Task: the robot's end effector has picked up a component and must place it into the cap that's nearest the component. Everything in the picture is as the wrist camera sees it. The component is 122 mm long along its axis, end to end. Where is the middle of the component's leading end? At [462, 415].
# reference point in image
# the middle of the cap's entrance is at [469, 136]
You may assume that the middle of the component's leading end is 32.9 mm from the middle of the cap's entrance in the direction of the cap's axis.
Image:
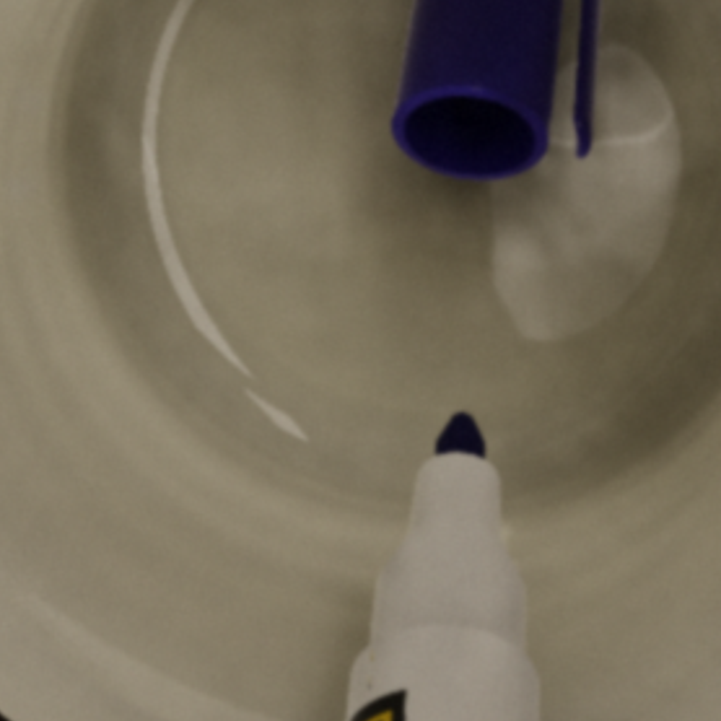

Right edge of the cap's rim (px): [535, 145]
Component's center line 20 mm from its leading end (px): [450, 597]
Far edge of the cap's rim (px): [464, 173]
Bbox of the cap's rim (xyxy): [403, 96, 535, 174]
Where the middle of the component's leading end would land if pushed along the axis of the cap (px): [501, 120]
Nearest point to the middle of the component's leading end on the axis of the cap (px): [428, 429]
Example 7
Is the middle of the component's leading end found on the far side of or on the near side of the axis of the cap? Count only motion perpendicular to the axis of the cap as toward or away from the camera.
Near side
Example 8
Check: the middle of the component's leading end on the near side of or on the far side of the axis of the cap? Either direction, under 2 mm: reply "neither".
Near side
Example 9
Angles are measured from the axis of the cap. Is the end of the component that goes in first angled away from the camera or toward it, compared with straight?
away
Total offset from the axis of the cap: 4 mm
